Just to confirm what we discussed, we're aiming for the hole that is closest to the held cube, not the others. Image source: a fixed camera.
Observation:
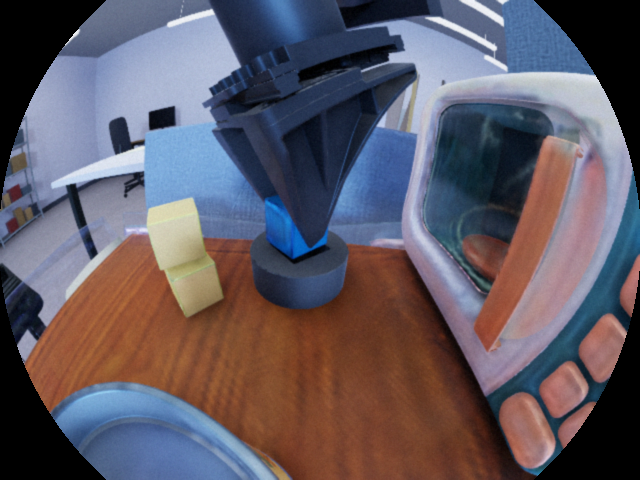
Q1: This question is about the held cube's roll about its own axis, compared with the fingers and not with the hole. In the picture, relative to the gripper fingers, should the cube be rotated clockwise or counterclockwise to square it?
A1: It should be rotated clockwise.

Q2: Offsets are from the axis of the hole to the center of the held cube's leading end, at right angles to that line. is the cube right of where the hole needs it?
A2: no

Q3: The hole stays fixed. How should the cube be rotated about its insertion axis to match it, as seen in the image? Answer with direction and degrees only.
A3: clockwise 4 degrees
